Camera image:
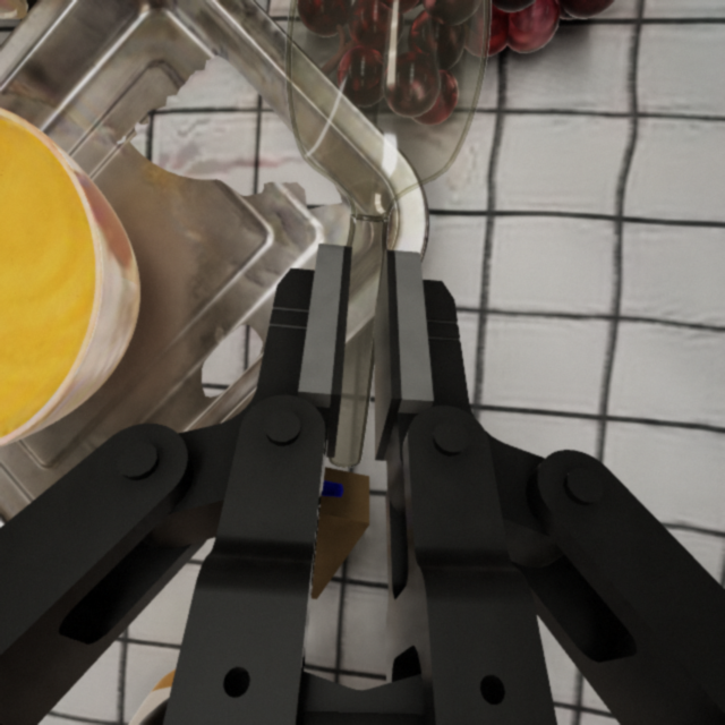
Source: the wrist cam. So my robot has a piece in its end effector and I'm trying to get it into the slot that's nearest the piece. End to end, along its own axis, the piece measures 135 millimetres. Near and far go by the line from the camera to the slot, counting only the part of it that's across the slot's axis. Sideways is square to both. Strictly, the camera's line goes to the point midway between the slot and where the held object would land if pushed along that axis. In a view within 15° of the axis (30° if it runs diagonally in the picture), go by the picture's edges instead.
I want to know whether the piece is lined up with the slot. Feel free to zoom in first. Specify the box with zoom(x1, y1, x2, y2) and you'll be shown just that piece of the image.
zoom(250, 330, 440, 520)
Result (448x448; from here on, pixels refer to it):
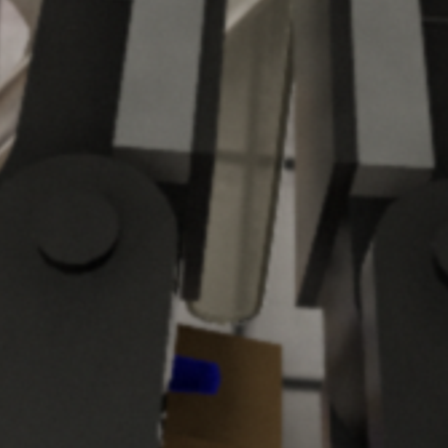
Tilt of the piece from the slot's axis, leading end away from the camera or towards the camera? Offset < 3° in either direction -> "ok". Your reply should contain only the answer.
Away
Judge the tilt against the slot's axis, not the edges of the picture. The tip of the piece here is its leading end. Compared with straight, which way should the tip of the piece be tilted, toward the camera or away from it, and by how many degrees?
Toward the camera, 7°
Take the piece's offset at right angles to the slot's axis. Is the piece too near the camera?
No
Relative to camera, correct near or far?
Near
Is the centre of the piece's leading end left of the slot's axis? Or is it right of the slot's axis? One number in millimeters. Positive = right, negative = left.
3.7
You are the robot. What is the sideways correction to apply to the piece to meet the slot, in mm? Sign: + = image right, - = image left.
-3.7 mm
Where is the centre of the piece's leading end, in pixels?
(222, 323)
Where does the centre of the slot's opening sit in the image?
(164, 370)
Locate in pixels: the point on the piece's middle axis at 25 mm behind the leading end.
(233, 203)
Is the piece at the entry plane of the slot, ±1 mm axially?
Yes
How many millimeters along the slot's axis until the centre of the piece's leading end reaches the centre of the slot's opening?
0.7 mm
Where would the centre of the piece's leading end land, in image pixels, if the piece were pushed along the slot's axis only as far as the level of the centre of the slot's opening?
(220, 326)
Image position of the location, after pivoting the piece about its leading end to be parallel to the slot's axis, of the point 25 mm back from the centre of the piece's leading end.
(286, 207)
